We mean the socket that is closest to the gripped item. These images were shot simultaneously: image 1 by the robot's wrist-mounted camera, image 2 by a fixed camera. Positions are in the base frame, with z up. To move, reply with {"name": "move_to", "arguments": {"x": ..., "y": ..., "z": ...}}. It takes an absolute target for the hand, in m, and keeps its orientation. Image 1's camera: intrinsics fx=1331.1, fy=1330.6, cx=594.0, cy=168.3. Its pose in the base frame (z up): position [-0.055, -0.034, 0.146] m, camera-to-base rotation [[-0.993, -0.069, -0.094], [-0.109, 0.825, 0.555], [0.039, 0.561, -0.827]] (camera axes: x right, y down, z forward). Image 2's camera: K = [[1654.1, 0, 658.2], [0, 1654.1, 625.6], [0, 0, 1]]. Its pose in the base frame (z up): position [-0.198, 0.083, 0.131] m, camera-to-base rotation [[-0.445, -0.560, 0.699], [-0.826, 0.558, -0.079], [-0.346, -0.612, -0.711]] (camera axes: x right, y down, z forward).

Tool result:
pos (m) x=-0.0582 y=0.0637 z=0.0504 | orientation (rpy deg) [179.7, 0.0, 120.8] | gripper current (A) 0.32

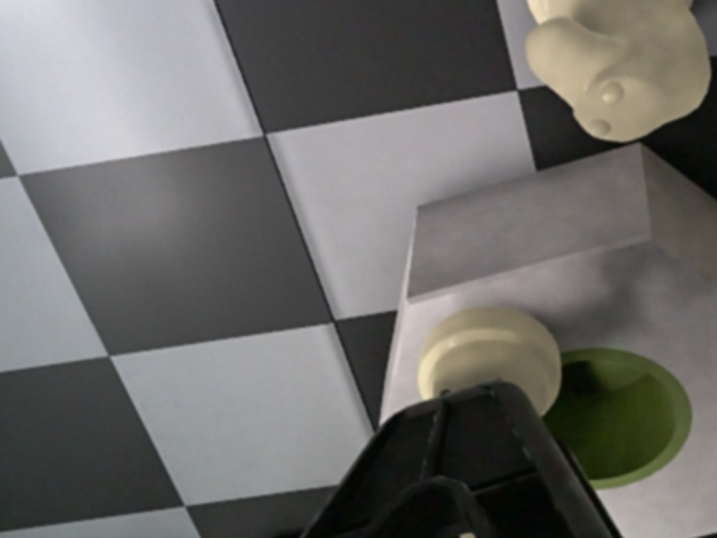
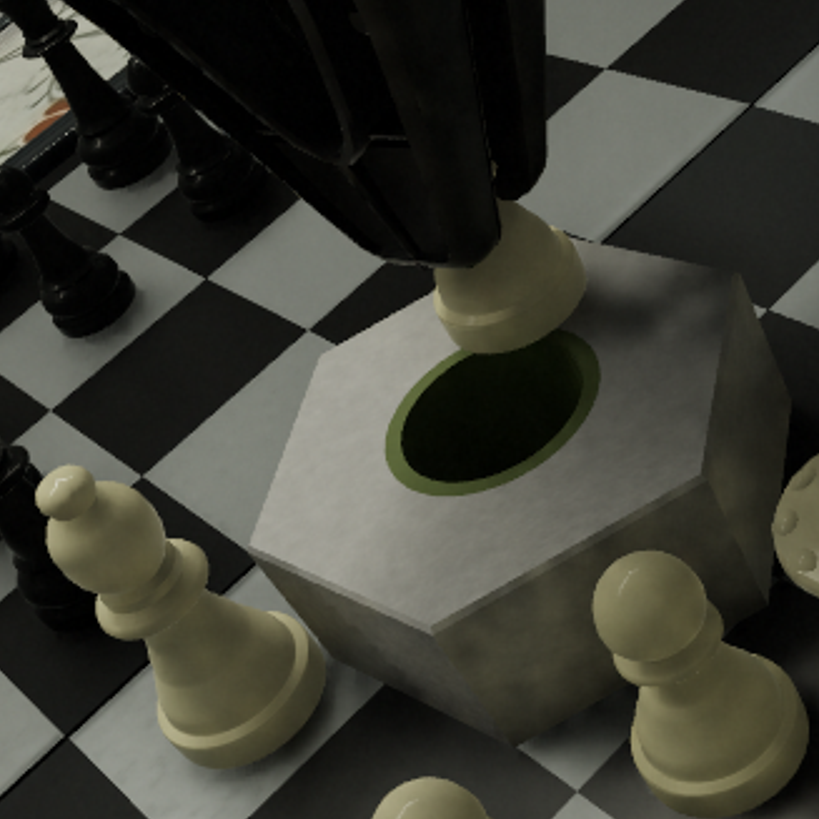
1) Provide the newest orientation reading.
[179.7, 0.0, 120.8]
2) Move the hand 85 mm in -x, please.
{"name": "move_to", "arguments": {"x": -0.1432, "y": 0.0637, "z": 0.0504}}
